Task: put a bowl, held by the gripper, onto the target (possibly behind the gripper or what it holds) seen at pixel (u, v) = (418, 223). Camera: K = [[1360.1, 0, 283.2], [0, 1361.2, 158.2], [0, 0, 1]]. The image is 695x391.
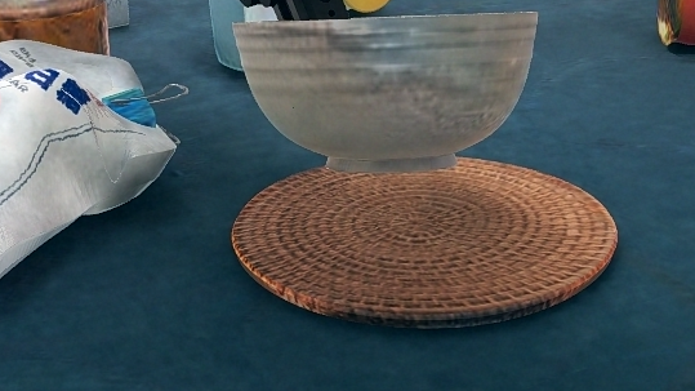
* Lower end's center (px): (391, 165)
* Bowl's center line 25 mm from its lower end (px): (389, 101)
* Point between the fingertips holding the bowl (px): (329, 57)
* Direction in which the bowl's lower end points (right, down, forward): [0.04, 0.99, 0.10]
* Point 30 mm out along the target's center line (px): (418, 154)
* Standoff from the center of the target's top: 31 mm
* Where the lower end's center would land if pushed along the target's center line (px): (392, 238)

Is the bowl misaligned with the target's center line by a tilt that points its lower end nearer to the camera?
Yes

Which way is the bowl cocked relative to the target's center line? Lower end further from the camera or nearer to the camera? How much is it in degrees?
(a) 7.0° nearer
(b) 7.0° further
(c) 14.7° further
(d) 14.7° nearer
d

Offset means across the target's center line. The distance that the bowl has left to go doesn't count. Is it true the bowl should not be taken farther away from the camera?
No

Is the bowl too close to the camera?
Yes.
